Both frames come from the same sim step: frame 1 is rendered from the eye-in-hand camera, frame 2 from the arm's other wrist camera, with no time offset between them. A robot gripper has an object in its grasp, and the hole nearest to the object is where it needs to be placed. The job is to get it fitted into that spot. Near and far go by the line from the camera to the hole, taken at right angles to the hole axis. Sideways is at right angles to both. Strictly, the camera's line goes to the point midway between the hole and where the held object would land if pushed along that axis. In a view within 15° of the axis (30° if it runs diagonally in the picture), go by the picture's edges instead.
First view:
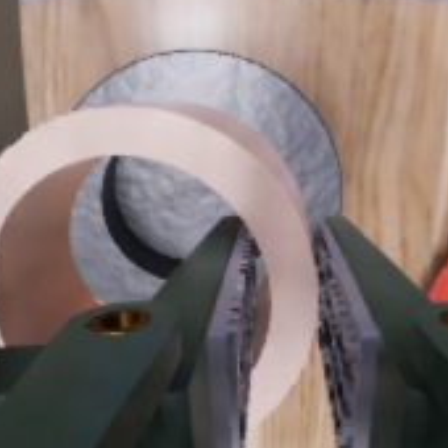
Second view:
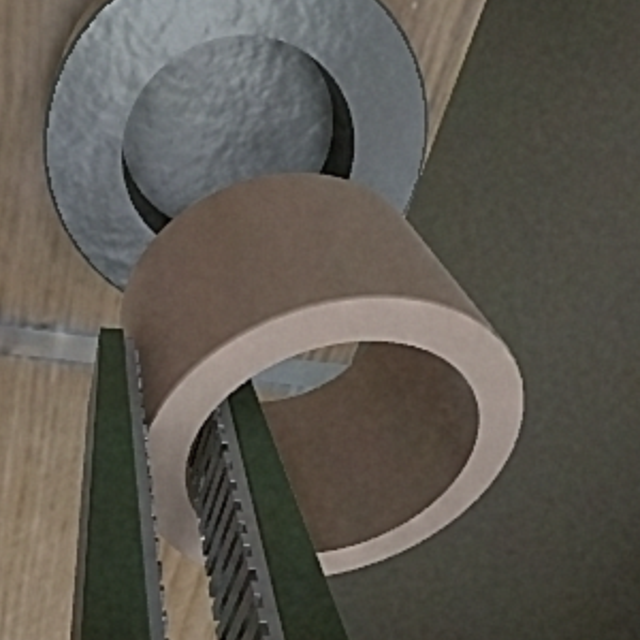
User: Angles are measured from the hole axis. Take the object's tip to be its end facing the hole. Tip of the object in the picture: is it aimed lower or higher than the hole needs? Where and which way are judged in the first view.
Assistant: lower
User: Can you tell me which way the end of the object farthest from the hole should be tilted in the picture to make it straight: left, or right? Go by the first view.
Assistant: Right
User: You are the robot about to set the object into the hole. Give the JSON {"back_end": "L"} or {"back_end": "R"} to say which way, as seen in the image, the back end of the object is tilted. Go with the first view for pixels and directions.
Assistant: {"back_end": "L"}
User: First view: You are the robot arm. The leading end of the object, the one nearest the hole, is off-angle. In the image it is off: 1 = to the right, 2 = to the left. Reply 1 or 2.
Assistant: 1
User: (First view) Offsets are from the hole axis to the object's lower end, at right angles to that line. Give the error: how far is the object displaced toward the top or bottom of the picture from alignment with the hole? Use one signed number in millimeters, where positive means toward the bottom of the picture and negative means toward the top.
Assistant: -12.6 mm
